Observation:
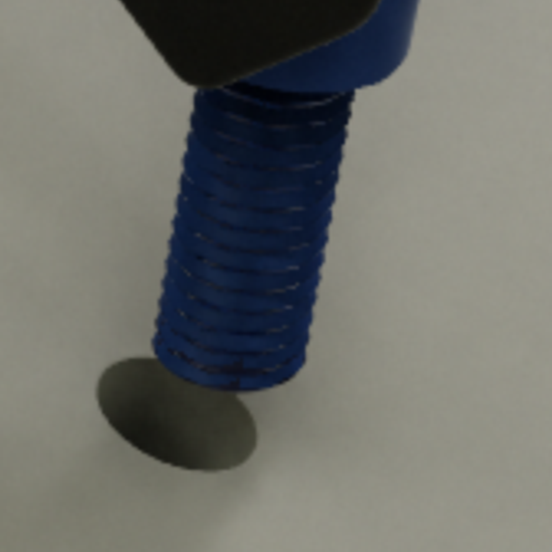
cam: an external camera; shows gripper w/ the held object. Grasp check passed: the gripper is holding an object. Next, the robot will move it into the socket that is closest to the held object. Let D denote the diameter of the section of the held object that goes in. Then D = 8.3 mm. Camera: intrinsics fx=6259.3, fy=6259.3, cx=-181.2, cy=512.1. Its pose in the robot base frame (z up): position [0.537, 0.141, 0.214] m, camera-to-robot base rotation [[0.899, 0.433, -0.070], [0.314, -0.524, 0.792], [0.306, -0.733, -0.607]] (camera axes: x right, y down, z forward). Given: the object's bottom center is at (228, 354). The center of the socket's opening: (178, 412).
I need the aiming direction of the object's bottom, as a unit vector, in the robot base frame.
[0.21, -0.02, -0.98]
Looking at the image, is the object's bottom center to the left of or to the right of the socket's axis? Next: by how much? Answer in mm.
1.1 mm right
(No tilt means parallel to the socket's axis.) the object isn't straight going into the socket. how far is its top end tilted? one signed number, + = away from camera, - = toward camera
+2°
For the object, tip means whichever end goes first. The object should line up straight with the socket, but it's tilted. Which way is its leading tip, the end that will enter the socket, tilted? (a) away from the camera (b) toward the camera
b
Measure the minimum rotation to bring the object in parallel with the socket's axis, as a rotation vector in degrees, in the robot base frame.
[1, 12, 0]
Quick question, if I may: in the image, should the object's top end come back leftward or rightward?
It should come back 12° rightward.
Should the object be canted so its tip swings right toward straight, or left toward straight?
Left
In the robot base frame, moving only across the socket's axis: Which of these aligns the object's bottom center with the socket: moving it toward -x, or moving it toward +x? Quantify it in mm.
1.1 mm -x
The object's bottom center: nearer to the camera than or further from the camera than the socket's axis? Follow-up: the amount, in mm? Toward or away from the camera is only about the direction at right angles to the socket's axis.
1.4 mm further
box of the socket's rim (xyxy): [99, 357, 256, 468]
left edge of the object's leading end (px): (154, 335)
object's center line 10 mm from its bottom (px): (256, 196)
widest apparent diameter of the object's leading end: 154 px
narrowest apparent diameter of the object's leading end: 81 px
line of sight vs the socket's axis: 55°
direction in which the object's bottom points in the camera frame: [-0.12, 0.82, 0.56]
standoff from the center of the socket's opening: 3.9 mm
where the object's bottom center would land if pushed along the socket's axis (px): (203, 407)
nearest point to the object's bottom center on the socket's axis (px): (202, 358)
